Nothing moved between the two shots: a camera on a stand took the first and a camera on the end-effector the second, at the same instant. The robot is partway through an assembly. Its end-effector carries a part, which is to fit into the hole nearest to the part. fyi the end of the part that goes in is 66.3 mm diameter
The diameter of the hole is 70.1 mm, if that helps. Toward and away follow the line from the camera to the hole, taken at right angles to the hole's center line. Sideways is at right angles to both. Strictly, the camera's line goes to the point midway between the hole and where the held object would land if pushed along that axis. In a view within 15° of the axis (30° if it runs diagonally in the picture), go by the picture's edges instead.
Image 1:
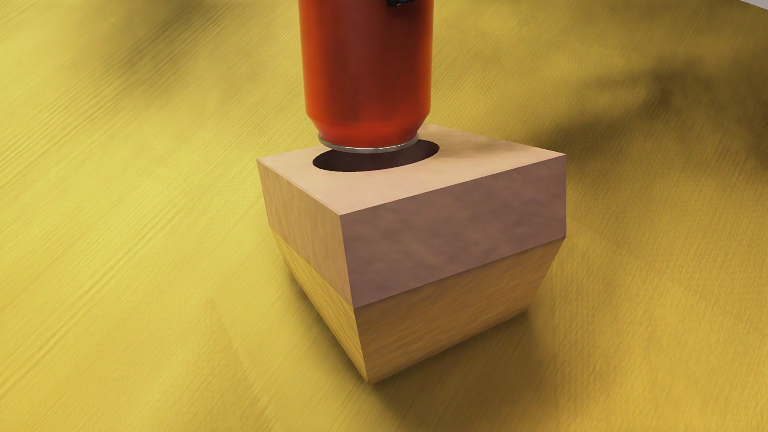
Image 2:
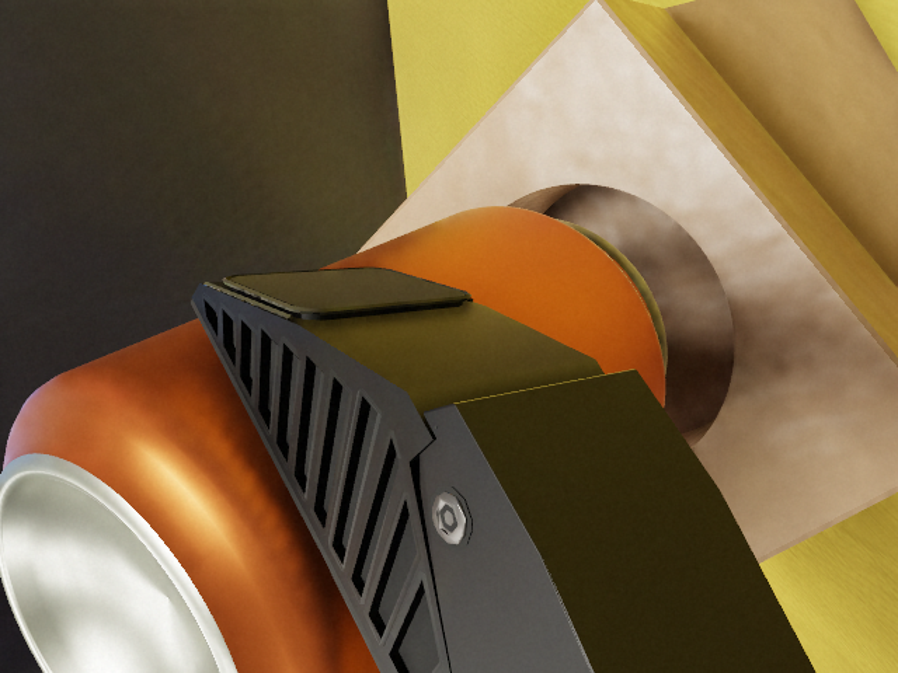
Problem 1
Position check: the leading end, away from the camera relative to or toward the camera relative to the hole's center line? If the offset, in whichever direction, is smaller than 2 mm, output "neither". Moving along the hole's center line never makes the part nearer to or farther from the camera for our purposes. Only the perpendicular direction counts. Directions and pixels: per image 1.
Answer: neither
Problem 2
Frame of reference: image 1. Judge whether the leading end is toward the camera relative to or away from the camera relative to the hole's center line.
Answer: Toward
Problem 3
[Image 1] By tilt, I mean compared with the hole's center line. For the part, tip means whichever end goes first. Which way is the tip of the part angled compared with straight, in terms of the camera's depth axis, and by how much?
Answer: Away from the camera, 6°
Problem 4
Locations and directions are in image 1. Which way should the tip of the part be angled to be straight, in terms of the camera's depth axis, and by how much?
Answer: Toward the camera, 6°
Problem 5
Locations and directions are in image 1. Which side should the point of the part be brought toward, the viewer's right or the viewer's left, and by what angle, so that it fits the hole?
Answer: The viewer's right, 6°
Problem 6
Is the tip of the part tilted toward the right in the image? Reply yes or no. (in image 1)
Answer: no
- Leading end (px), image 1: x=368, y=137
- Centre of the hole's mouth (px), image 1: x=375, y=153
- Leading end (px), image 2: x=552, y=336
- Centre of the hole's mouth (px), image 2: x=580, y=337
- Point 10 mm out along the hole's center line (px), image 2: x=561, y=347
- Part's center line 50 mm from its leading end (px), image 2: x=417, y=428
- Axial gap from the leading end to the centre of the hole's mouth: 9.8 mm
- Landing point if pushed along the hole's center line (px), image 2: x=570, y=326
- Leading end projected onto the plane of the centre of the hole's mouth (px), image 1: x=370, y=154
